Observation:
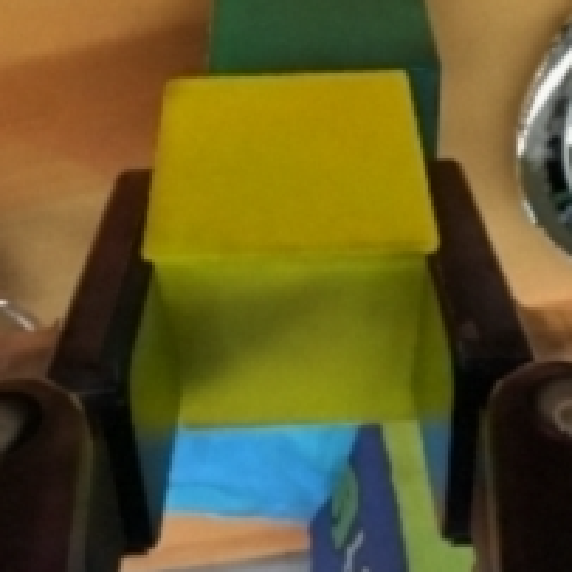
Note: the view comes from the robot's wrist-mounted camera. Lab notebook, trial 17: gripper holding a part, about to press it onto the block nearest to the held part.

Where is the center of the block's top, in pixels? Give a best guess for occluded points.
[328, 162]

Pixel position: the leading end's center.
[291, 167]

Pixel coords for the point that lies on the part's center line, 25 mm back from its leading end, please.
[294, 322]

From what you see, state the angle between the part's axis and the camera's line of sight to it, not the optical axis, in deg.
43°

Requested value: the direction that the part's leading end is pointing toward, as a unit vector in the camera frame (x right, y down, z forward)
[-0.04, -0.68, 0.73]

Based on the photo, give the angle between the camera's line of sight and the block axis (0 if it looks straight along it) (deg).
44°

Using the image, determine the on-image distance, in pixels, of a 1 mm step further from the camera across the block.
5.4

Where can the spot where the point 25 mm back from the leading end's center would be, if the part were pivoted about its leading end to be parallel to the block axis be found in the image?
[296, 325]

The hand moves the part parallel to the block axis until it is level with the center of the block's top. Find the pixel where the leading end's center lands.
[291, 159]

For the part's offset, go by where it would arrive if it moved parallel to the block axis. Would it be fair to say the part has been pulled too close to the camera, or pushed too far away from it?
pulled

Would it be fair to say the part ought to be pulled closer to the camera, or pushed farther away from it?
pushed

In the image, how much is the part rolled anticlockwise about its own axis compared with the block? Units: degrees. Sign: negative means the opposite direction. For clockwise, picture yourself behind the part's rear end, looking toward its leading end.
-3

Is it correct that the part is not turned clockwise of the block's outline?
No

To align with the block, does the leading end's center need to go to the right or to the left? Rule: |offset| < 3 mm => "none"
Right

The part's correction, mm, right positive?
5.0 mm

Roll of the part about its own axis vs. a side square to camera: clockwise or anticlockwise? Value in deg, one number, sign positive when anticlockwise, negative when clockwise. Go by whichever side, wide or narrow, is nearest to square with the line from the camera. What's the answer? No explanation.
1
